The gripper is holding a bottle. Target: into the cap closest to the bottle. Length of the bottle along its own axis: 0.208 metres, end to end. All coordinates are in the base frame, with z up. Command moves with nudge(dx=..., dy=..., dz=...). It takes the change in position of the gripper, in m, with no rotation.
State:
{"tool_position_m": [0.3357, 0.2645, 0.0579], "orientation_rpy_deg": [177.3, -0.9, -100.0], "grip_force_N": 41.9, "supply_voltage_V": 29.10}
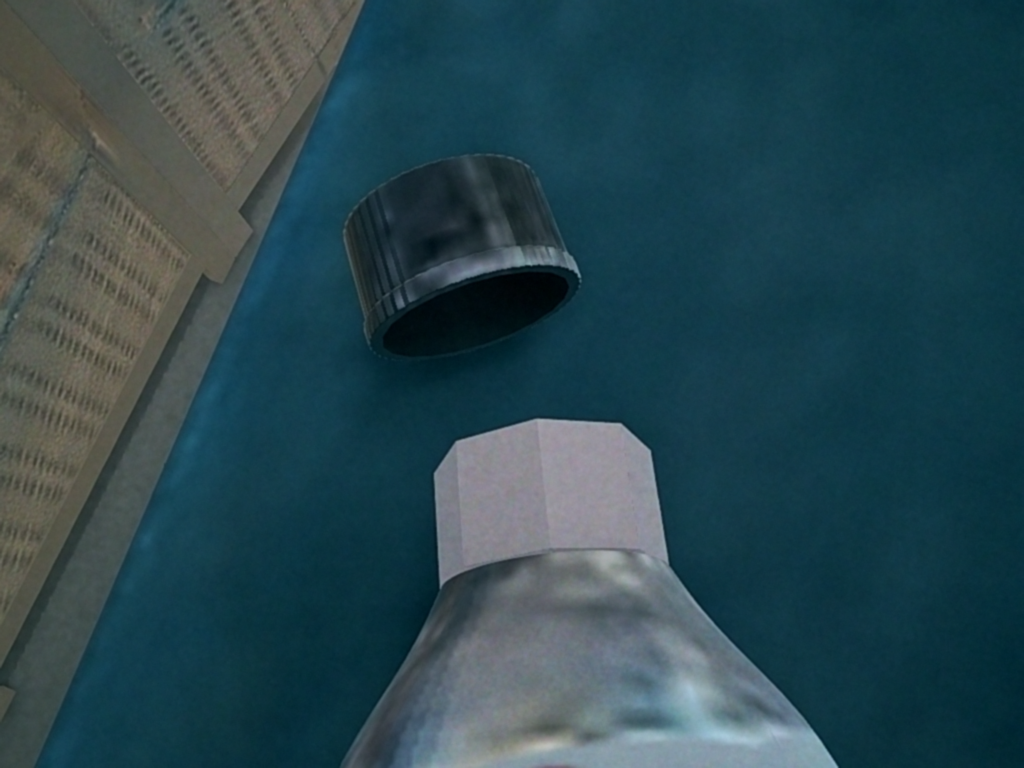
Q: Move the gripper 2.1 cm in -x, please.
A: nudge(dx=-0.0210, dy=0.0000, dz=0.0000)
